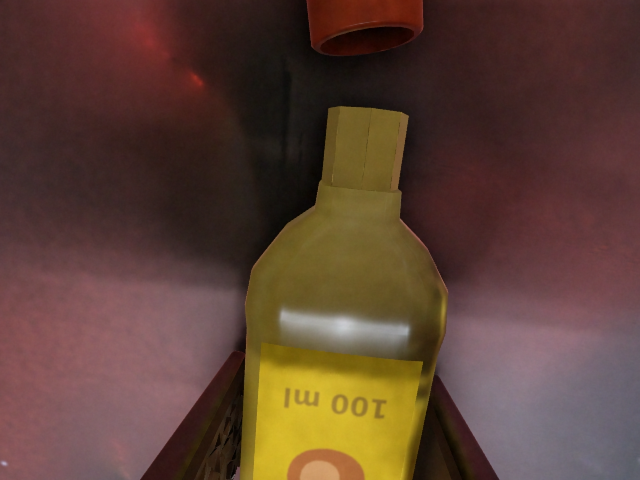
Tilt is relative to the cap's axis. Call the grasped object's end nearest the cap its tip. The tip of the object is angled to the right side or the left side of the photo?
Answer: It is angled to the right side.

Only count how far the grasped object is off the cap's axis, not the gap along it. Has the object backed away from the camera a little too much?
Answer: Yes

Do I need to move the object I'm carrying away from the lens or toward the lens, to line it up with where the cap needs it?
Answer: I need to move it toward the lens.

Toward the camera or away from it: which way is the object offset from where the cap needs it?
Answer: Away
